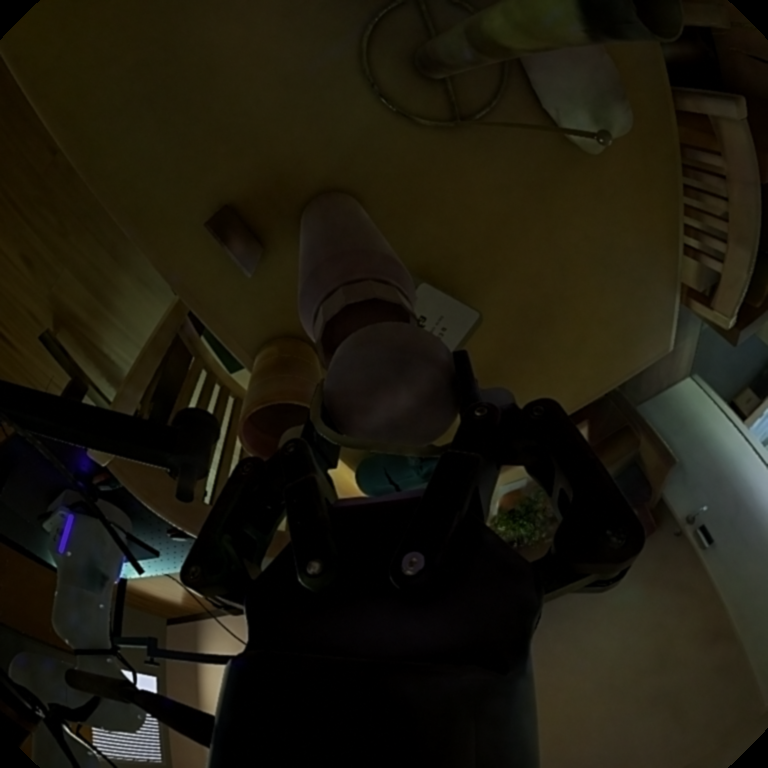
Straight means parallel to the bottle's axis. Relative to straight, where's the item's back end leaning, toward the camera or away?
It's leaning toward the camera.
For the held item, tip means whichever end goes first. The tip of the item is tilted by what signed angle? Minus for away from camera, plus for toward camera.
-9.3°
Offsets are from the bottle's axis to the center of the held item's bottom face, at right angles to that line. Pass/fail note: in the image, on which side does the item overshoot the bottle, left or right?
Right
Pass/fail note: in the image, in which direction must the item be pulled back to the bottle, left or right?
Left
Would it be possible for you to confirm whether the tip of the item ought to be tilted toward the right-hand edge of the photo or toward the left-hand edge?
It ought to be tilted toward the left-hand edge.
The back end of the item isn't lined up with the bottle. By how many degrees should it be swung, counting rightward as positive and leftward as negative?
+13.0°
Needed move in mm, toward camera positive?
9 mm
